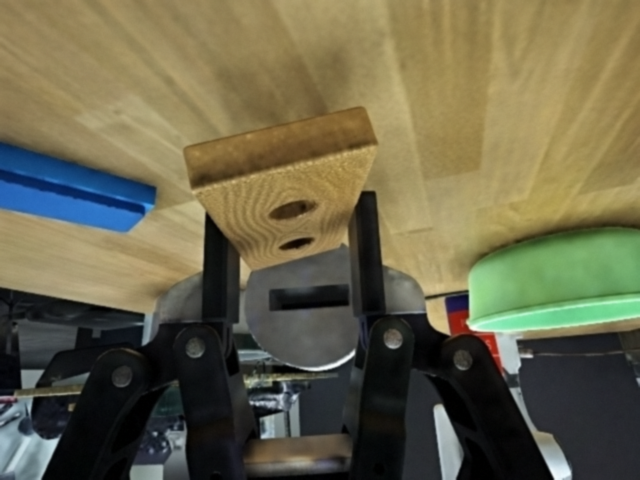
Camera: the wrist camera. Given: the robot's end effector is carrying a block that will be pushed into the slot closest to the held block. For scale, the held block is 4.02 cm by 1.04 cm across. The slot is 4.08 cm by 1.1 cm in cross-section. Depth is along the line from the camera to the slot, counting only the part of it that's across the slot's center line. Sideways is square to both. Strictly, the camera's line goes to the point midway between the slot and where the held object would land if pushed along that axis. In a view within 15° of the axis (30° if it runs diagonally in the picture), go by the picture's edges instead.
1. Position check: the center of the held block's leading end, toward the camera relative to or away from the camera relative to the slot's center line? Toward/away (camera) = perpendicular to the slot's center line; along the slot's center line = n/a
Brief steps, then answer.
Leading end at (293, 248), slot at (309, 297)
Gap along the axis ≈ 30.2 mm
Pushed straight in, it lands at (301, 267)
Its miss has a component of 30.6 px away from the camera
Scale that way ≈ 1.91 px/mm
Offset = 30.6 / 1.91 = 16.0 mm
Answer: Away

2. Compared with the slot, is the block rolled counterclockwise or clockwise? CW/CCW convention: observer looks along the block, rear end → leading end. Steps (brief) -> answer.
Across its leading end, its midline runs from (248, 260) to (337, 236)
Matched to the slot, that would run from (247, 250) to (338, 246)
So it's rolled about 13° counterclockwise
Answer: Counterclockwise

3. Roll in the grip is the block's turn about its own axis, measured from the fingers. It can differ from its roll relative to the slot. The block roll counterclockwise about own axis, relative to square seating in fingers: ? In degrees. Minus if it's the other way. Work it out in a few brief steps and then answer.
Across its leading end, its midline runs from (248, 260) to (337, 236)
Square in the fingers, that would run from (247, 249) to (338, 247)
So it's rolled about 14° counterclockwise
Answer: 14

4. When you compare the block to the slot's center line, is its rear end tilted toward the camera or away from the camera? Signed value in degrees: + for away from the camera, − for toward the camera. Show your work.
If it were straight, the block would be seen about 21° from end-on
It's seen about 14° from end-on
Its rear end leans 21 - 14 = 7° toward the camera, so its leading end points away from the camera
Answer: -7

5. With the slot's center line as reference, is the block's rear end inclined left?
No

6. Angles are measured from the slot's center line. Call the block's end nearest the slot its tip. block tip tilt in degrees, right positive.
-3

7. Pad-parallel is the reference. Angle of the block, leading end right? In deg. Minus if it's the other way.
0

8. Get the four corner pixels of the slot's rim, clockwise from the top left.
(268, 289), (349, 283), (351, 305), (269, 311)

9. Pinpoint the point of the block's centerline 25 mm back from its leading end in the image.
(291, 232)

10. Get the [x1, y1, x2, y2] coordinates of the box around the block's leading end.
[245, 226, 340, 271]

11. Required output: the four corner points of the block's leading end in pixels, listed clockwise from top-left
(245, 249), (333, 226), (340, 247), (251, 271)

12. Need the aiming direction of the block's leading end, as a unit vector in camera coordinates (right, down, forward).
[-0.04, 0.26, 0.96]
